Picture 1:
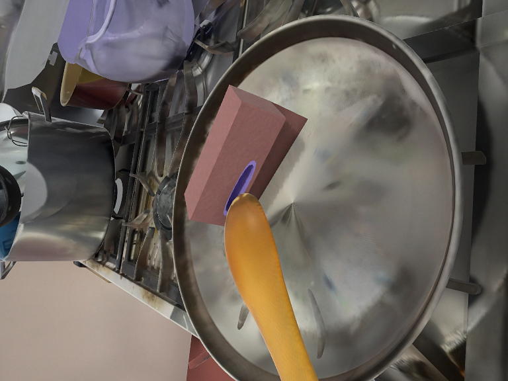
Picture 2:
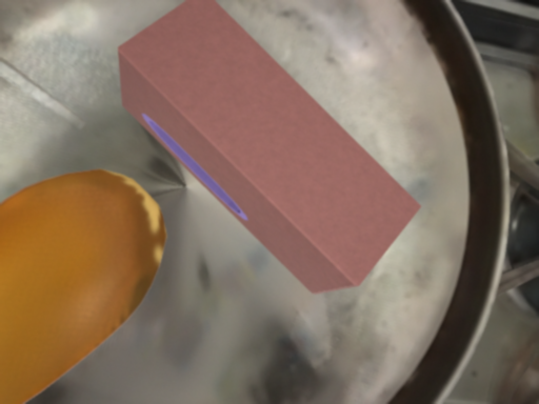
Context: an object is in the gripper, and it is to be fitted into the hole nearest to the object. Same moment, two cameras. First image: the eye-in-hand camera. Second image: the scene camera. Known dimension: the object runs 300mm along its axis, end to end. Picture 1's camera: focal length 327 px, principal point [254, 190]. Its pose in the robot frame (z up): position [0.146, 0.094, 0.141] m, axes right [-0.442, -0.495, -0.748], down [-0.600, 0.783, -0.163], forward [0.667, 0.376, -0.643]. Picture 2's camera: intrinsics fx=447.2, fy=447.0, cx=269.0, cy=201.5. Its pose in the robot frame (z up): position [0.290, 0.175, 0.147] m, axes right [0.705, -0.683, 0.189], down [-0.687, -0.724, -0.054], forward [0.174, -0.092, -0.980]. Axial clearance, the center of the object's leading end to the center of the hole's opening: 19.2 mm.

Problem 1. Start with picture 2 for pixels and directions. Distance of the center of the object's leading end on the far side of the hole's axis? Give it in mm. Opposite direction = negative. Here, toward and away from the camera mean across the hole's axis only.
-9
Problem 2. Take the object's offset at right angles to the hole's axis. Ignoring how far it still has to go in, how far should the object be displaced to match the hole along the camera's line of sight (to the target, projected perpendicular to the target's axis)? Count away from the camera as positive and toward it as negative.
+9 mm
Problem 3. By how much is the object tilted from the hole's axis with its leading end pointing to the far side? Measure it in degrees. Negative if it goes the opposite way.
-1
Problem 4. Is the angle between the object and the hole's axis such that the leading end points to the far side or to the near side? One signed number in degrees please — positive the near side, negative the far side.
1
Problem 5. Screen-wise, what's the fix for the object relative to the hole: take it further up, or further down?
Take it further down on the screen.
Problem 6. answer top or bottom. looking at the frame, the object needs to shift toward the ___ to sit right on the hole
bottom
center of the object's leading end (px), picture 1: [232, 205]
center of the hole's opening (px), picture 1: [239, 189]
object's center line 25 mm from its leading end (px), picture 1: [241, 230]
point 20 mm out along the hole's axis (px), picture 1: [246, 205]
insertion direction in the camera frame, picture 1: [-0.28, -0.55, 0.79]
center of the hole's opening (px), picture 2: [195, 167]
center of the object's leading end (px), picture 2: [145, 192]
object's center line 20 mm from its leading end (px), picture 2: [90, 239]
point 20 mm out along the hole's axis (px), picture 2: [149, 208]
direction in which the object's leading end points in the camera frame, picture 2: [0.66, -0.66, 0.37]
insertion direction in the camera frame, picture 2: [0.65, -0.66, 0.38]
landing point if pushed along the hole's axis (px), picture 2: [192, 151]
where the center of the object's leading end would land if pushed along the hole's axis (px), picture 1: [226, 189]
